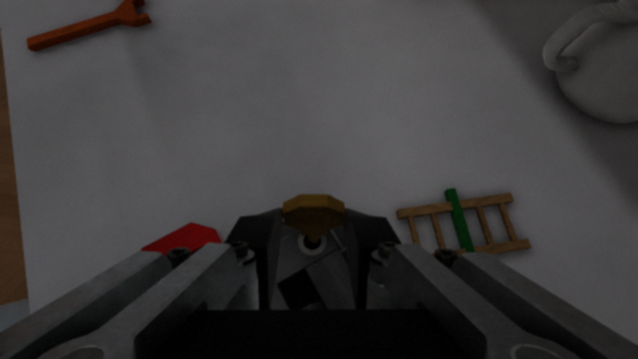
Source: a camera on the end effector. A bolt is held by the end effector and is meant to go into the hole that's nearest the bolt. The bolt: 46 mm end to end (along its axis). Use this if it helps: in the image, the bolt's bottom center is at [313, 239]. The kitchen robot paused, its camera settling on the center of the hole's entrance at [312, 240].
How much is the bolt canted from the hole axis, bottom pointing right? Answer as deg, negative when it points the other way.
-1

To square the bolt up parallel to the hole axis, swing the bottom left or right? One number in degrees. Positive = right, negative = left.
1

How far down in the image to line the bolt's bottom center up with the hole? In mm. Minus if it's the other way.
0.4

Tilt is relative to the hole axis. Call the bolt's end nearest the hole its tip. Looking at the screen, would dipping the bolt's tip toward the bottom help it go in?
No

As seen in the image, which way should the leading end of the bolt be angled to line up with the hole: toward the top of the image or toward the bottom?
top
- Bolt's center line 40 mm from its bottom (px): [313, 206]

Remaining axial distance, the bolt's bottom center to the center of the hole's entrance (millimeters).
Hard to tell from nearly end-on: roughly 0 to 7 mm. A side view would help.
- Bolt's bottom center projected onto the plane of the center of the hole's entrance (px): [313, 240]
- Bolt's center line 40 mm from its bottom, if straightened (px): [311, 221]
